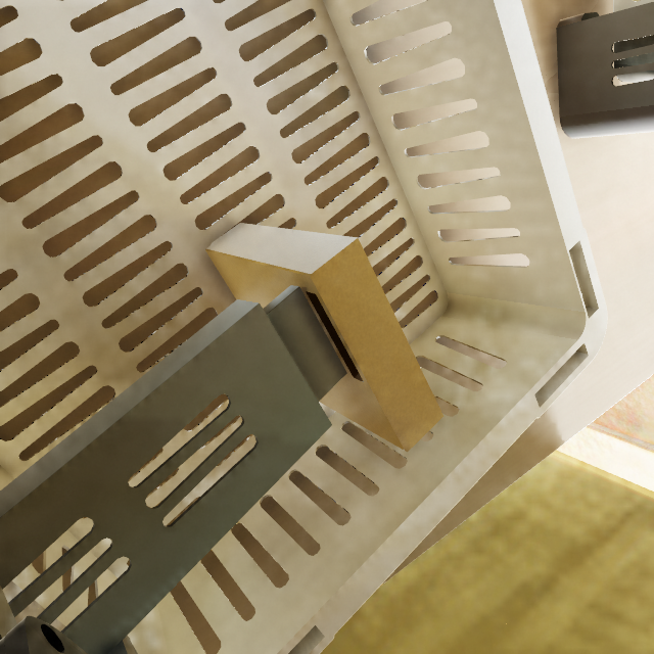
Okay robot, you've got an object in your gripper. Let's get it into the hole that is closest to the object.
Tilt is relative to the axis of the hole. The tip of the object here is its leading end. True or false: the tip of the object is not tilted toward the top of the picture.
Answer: False
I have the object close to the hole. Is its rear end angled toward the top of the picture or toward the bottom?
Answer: Bottom
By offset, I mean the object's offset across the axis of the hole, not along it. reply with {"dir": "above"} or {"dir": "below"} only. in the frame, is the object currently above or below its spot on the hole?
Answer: {"dir": "above"}
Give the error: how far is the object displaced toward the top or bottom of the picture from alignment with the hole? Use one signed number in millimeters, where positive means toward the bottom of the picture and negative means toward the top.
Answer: -5.4 mm
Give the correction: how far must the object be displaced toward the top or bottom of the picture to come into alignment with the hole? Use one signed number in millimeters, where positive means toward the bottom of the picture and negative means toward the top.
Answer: +5.4 mm
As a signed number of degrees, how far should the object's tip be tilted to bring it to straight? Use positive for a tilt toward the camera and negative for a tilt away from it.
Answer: +6°
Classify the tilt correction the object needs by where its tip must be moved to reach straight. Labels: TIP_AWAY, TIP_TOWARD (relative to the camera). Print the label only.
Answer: TIP_TOWARD
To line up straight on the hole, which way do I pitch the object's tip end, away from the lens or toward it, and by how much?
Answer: Toward the lens, 6°
